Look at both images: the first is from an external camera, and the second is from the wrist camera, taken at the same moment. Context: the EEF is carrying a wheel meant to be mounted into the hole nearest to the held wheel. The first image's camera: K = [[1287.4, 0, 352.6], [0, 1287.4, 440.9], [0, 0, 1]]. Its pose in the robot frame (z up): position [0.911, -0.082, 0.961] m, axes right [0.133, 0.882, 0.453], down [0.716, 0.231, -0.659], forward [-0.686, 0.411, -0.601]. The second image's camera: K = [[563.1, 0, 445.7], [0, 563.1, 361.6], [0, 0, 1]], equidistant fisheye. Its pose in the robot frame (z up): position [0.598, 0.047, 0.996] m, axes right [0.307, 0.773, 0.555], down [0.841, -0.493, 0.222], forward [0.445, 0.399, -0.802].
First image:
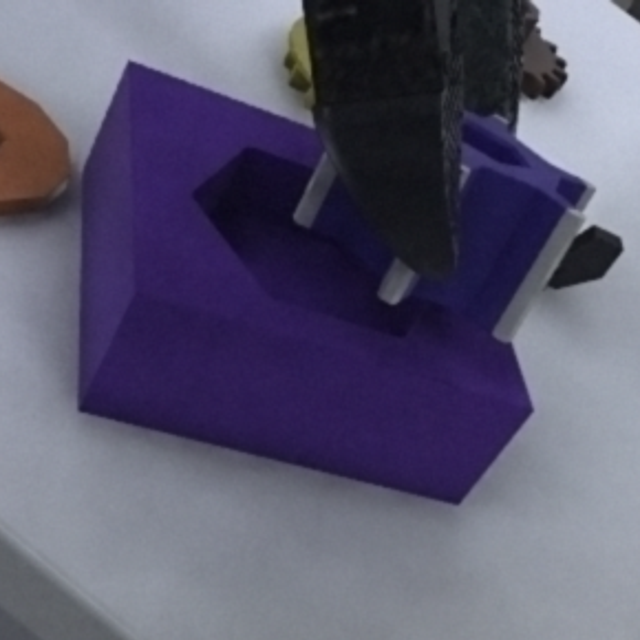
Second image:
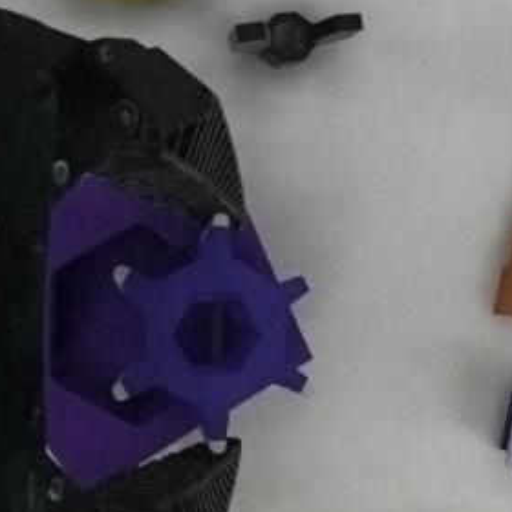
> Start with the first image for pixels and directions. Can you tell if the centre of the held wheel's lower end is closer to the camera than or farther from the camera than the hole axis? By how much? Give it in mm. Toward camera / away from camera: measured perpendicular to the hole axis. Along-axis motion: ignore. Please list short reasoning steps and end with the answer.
Leading end at (414, 262), hole at (323, 238)
Gap along the axis ≈ 9.4 mm
Pushed straight in, it lands at (397, 288)
Its miss has a component of 3.7 px closer to the camera
Scale that way ≈ 1.89 px/mm
Offset = 3.7 / 1.89 = 2.0 mm
Final answer: 2.0 mm closer
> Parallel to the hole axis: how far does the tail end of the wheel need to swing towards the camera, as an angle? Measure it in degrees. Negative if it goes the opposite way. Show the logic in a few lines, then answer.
If it were straight, the wheel would be seen about 61° from end-on
It's seen about 71° from end-on
Its tail end leans 71 - 61 = 10° farther from the camera, so its leading end points closer to the camera
Final answer: 10
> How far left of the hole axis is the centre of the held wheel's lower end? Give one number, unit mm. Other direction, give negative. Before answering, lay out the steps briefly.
Leading end at (414, 262), hole at (323, 238)
Gap along the axis ≈ 9.4 mm
Pushed straight in, it lands at (397, 288)
Its miss has a component of 89.9 px right
Scale that way ≈ 3.75 px/mm
Offset = 89.9 / 3.75 = 24.0 mm
Final answer: -24.0
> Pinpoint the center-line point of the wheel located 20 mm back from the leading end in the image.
(450, 197)
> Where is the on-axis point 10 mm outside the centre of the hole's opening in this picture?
(339, 209)
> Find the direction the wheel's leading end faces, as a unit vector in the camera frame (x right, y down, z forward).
[-0.44, 0.78, 0.45]
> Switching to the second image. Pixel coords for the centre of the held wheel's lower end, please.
(203, 333)
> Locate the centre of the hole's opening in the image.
(136, 327)
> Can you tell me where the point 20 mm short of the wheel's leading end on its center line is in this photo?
(210, 333)
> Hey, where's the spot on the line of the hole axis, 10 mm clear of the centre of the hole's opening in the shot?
(138, 332)
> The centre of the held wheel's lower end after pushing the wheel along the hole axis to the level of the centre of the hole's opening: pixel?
(199, 328)
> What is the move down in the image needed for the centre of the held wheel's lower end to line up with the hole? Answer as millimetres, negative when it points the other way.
-3.8
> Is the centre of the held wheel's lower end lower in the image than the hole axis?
Yes
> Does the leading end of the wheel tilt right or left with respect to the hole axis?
Right
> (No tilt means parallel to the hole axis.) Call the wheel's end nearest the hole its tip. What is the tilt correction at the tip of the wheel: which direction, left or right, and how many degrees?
Left, 3°
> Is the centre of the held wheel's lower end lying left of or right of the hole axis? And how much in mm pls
23.8 mm right
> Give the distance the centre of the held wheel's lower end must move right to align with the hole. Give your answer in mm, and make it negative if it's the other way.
-23.8
